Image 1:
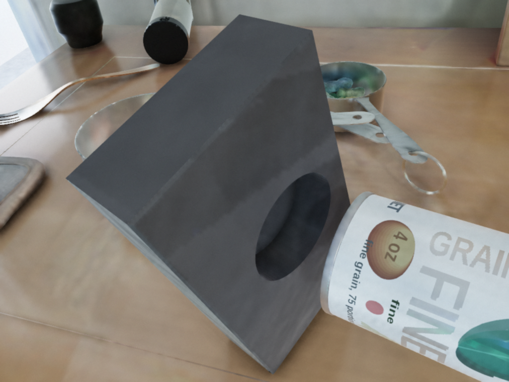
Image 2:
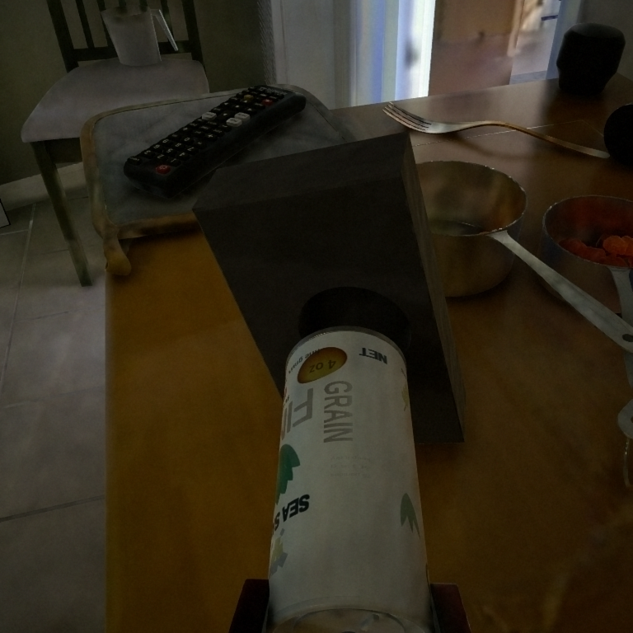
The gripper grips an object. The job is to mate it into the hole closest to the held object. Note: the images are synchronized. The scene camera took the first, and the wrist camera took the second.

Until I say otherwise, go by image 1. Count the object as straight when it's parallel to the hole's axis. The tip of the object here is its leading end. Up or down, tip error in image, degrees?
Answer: Down 8.1°
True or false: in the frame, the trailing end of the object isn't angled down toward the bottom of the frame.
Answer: True
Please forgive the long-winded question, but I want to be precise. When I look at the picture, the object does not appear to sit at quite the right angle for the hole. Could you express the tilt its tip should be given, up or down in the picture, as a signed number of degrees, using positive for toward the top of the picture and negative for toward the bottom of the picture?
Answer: +8.1°
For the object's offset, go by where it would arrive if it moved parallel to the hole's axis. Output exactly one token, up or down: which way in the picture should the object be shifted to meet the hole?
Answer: down
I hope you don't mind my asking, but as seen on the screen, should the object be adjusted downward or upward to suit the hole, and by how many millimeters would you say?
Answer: Downward, 1.4 mm
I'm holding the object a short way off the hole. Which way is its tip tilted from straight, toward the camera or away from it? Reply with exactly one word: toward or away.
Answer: toward
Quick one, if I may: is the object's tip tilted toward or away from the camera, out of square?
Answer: Toward
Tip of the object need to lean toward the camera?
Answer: No
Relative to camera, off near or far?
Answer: Near
